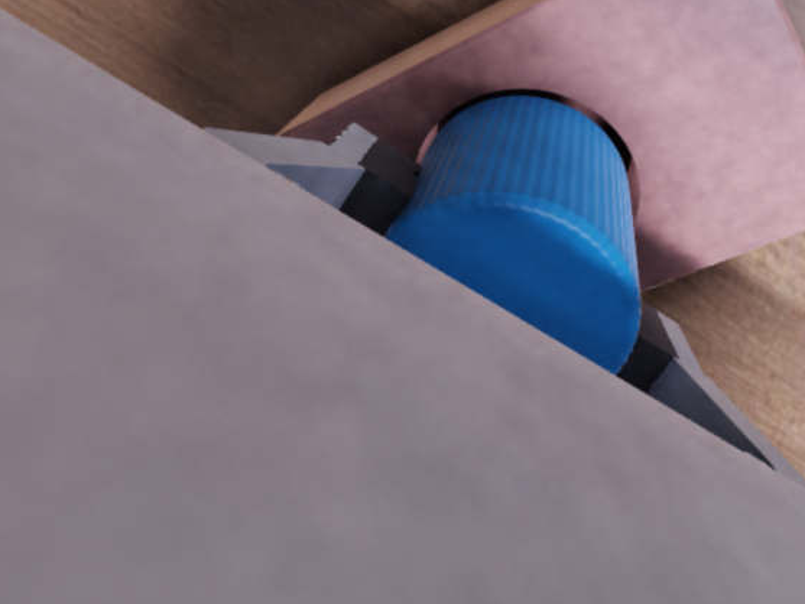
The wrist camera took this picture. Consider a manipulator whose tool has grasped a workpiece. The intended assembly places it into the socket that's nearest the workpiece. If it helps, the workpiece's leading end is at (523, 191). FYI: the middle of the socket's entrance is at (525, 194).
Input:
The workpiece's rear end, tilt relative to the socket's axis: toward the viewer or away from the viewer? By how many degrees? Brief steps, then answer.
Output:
If it were straight, the workpiece would be seen about 33° from end-on
It's seen about 33° from end-on
Its rear end leans 33 - 33 = 0°
So: 0°
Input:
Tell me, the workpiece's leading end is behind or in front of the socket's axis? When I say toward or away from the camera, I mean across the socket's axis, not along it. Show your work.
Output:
Leading end at (523, 191), socket at (525, 194)
Gap along the axis ≈ 2.1 mm
Pushed straight in, it lands at (524, 185)
Its miss has a component of 8.1 px toward the viewer
Scale that way ≈ 4.25 px/mm
Offset = 8.1 / 4.25 = 1.9 mm
So: in front
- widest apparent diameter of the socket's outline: 227 px
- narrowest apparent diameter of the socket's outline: 196 px
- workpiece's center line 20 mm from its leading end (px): (511, 256)
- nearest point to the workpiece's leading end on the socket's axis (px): (524, 199)
